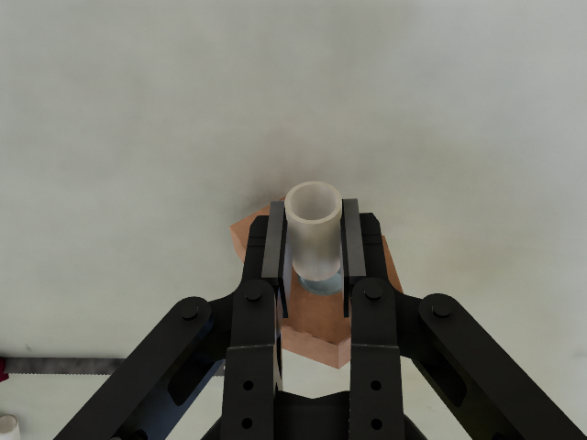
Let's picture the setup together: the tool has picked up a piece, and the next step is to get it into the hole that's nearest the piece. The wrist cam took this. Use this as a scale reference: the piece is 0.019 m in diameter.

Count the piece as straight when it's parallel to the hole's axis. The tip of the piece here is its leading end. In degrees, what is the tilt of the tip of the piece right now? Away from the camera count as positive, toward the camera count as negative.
+5°
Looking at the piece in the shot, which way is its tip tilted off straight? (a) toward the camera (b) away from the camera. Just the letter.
b
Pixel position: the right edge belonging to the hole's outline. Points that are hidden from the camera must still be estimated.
[349, 272]
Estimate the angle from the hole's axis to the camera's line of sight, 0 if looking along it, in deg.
38
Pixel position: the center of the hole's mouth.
[324, 273]
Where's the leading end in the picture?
[316, 260]
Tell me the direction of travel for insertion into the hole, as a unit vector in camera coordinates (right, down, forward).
[0.07, 0.70, 0.71]
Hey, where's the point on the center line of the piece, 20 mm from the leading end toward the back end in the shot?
[314, 227]
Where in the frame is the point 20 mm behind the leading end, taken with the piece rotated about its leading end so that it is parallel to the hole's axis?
[314, 224]
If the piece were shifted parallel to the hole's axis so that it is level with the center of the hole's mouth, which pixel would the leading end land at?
[318, 283]
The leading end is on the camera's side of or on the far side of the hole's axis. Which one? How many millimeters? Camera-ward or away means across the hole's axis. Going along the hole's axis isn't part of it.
5.3 mm to the camera's side
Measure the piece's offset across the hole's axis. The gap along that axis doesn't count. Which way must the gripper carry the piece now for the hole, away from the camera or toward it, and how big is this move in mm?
Away from the camera, 5.3 mm.
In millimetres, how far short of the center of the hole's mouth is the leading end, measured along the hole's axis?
14.9 mm
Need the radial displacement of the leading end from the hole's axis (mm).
6.0
